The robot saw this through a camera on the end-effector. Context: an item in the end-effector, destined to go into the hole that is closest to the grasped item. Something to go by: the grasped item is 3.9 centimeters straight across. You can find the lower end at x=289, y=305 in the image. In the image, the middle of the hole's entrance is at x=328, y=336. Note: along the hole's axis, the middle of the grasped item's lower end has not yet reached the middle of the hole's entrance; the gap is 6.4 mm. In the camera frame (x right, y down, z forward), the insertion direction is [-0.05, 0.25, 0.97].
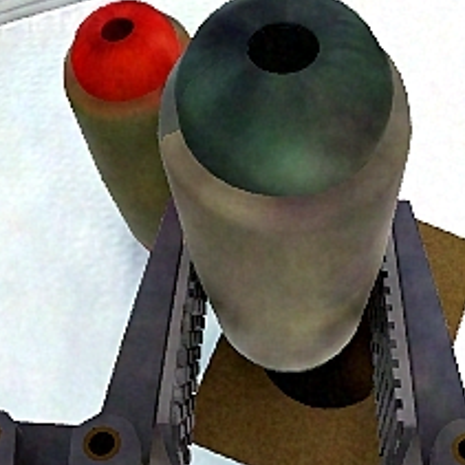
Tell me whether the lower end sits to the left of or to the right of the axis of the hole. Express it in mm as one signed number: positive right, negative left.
-11.3
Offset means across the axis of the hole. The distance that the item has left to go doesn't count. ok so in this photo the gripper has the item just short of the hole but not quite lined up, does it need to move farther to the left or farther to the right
farther to the right
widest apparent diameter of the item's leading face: 136 px
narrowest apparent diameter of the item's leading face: 130 px
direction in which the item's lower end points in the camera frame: [-0.02, 0.24, 0.97]
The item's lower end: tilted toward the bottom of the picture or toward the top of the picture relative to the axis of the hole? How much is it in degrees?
0 deg
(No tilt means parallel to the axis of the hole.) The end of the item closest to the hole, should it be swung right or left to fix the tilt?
It should be swung left.
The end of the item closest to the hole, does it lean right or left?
It leans right.
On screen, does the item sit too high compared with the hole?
Yes
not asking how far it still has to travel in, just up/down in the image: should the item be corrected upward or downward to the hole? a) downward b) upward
a
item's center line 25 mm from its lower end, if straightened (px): x=291, y=279
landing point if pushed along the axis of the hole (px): x=289, y=311
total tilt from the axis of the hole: 2 deg
